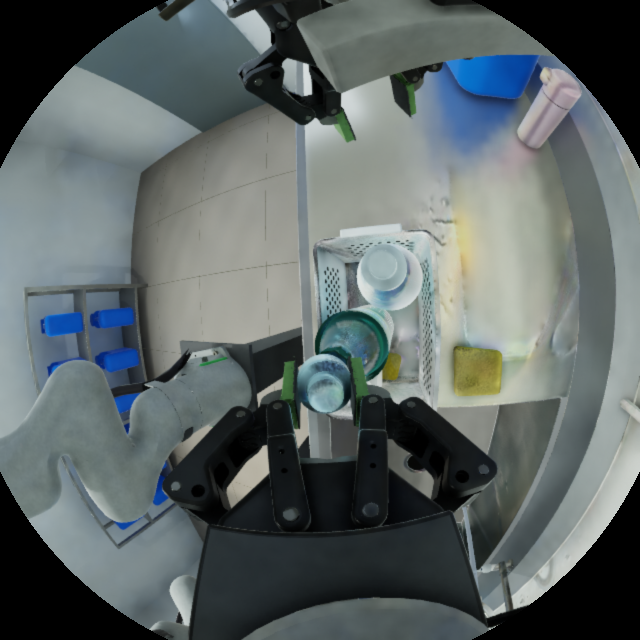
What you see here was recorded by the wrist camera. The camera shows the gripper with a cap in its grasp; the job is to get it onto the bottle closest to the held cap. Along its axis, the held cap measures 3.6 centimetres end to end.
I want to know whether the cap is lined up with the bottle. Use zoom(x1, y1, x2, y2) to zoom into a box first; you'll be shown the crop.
zoom(270, 330, 400, 460)
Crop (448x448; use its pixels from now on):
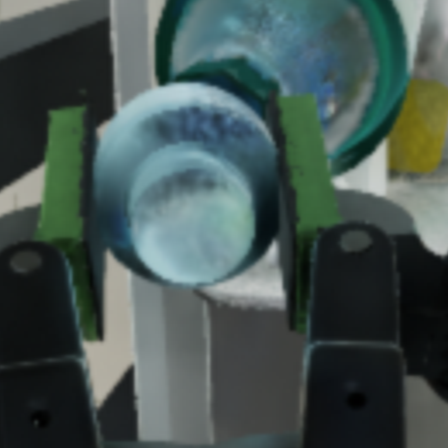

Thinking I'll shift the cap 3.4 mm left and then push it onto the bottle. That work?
Not yet. Tilt the cap's rear end 20° left and 5° down in the image, pivoting on its leading end. Then make that move, and push it straight on.
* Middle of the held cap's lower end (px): (185, 170)
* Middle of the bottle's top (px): (211, 130)
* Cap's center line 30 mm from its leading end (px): (191, 218)
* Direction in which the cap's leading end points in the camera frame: [-0.01, -0.01, 1.00]
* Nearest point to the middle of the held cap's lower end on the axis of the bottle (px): (169, 172)
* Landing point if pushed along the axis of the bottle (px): (225, 129)
